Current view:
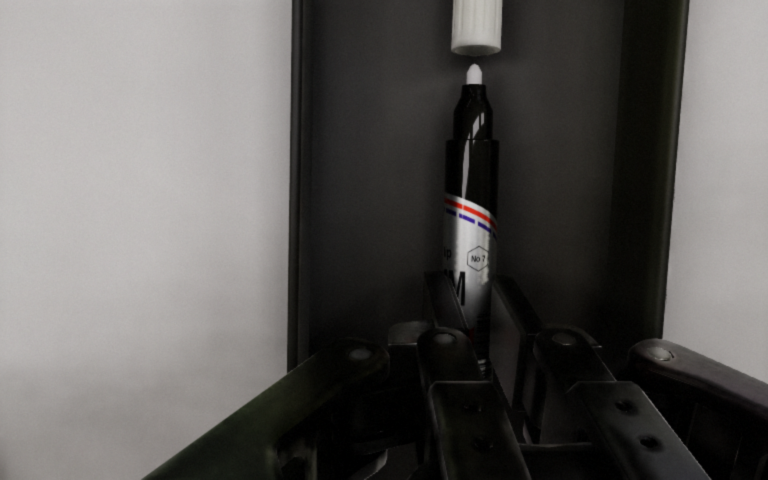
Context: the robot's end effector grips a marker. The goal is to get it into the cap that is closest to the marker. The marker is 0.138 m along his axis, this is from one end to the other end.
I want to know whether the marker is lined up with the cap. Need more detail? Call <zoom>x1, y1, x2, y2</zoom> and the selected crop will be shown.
<zoom>390, 30, 550, 190</zoom>
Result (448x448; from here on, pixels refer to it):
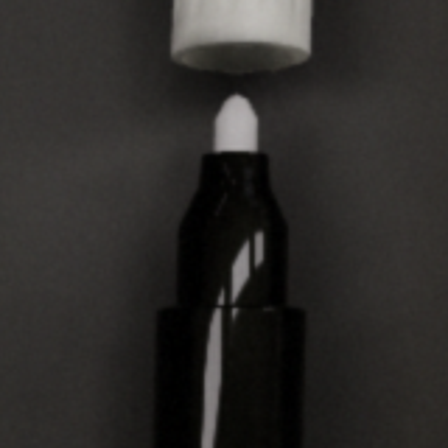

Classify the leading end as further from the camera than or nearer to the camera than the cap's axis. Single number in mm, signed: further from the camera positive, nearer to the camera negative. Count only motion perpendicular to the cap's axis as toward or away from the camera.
-1.5
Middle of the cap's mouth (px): (239, 59)
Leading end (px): (236, 94)
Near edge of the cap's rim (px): (240, 45)
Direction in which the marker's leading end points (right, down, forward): [0.01, -0.99, -0.10]
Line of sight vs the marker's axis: 79 deg
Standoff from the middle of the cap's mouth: 3.7 mm
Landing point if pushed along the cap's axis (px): (238, 56)
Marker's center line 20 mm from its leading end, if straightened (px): (229, 299)
